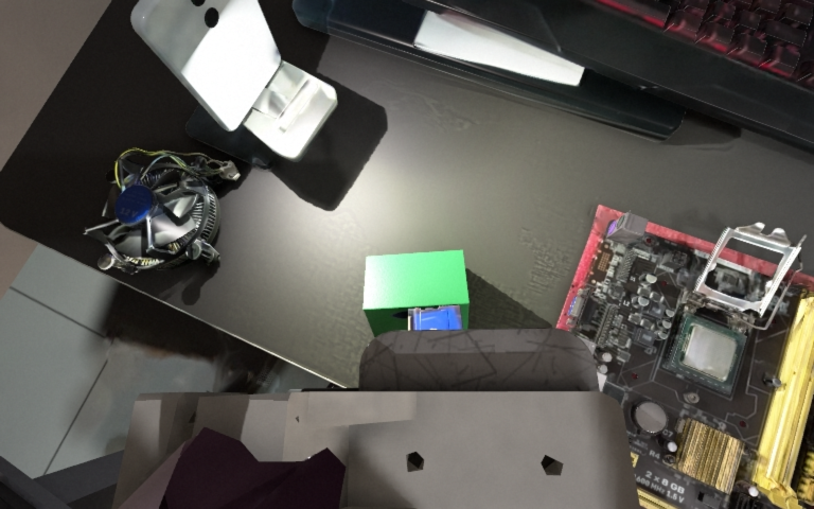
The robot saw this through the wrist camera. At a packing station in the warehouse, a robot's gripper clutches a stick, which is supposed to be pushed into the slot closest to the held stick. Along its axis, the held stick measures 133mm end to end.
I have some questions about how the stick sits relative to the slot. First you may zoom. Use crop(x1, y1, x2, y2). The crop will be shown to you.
crop(360, 260, 510, 410)
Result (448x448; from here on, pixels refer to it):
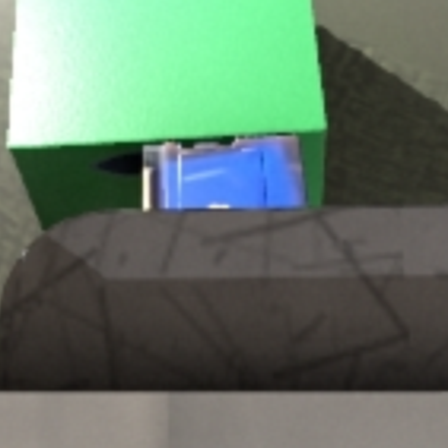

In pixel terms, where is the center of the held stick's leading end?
(220, 144)

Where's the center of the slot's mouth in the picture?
(178, 161)

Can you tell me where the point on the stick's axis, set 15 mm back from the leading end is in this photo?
(223, 198)

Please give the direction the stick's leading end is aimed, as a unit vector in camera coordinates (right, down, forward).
[0.01, -0.63, 0.78]

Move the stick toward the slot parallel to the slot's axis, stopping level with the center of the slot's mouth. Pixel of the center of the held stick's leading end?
(219, 131)

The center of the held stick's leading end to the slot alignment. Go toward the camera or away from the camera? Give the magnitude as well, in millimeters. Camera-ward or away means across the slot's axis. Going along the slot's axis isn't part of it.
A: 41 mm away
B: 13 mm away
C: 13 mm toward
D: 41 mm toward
B

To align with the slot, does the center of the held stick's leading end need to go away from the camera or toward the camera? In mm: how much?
away, 13 mm

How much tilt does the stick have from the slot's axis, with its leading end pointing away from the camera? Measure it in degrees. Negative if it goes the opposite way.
+14

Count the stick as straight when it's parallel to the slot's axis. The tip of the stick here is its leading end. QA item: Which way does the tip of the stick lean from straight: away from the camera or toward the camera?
The tip leans 14° away from the camera.

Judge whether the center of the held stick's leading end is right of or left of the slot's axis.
right

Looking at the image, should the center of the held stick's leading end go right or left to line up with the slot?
left
